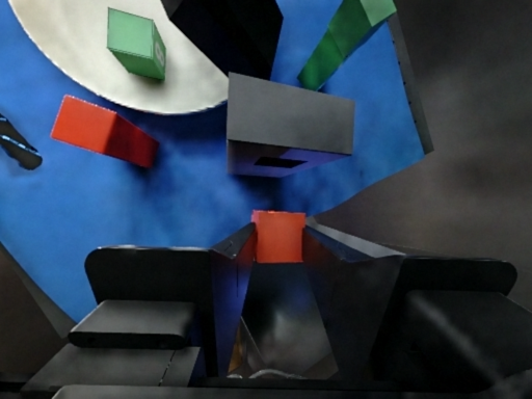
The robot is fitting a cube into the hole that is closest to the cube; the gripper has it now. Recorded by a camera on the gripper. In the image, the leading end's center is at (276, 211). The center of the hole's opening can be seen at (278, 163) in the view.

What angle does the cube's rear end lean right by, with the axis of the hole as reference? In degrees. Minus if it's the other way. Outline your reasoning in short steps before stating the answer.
Leading end at (276, 211)
30 mm back along its center line: (274, 255)
If it were straight, that would be at (275, 254)
The difference has a component of 0.5 px left
At about 1.44 px/mm, that's 0.5 / 1.44 = 0.3 mm
Its rear end leans asin(0.3 / 30) = 1° that way, so its leading end points right
Final answer: -1
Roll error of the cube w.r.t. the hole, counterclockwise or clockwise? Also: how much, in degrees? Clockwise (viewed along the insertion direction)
1 deg counterclockwise
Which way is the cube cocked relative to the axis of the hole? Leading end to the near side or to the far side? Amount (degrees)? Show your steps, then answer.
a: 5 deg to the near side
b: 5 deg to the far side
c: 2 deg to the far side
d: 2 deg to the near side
If it were straight, the cube would be seen about 96° from end-on
It's seen about 91° from end-on
Its rear end leans 96 - 91 = 5° to the near side, so its leading end points to the far side
Final answer: b
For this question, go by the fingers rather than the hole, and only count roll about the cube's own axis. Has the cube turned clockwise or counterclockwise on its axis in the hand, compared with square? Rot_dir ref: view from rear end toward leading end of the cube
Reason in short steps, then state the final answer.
Across its leading end, its midline runs from (255, 210) to (296, 212)
Square in the fingers, that would run from (255, 210) to (298, 212)
So it's rolled about 12° clockwise
Final answer: Clockwise
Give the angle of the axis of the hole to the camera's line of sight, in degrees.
78
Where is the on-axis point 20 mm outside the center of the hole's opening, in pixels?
(277, 192)
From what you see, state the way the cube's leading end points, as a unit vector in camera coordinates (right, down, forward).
[0.06, -1.00, 0.06]
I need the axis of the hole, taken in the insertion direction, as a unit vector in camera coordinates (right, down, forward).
[0.04, -1.00, -0.03]
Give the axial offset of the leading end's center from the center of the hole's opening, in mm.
33.6
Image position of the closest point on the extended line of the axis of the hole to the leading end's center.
(276, 211)
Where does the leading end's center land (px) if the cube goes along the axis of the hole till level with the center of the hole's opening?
(278, 163)
